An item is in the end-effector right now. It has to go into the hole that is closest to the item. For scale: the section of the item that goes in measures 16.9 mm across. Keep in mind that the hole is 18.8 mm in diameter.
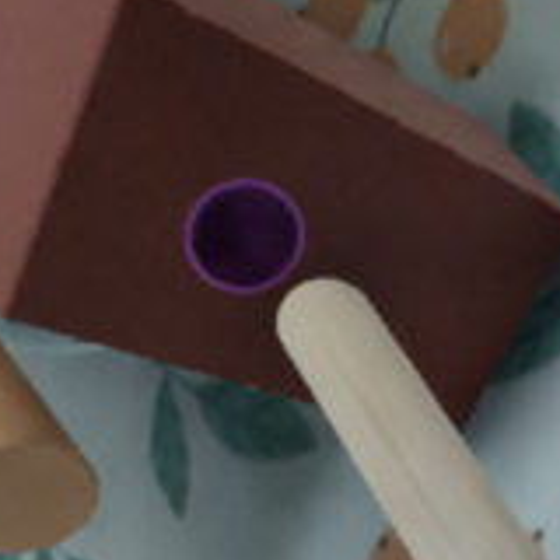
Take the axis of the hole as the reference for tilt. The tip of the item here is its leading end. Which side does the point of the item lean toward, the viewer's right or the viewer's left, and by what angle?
The viewer's right, 5°
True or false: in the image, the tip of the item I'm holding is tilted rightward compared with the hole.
True
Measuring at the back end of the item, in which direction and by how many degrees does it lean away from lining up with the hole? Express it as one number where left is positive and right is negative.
+5°
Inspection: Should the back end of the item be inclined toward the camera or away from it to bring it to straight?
The back end should be inclined 9° away from the camera.
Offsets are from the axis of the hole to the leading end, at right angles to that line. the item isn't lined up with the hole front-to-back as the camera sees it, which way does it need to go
forward, toward the camera
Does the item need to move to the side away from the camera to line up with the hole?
No
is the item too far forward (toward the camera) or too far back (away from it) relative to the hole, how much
too far back, 7 mm
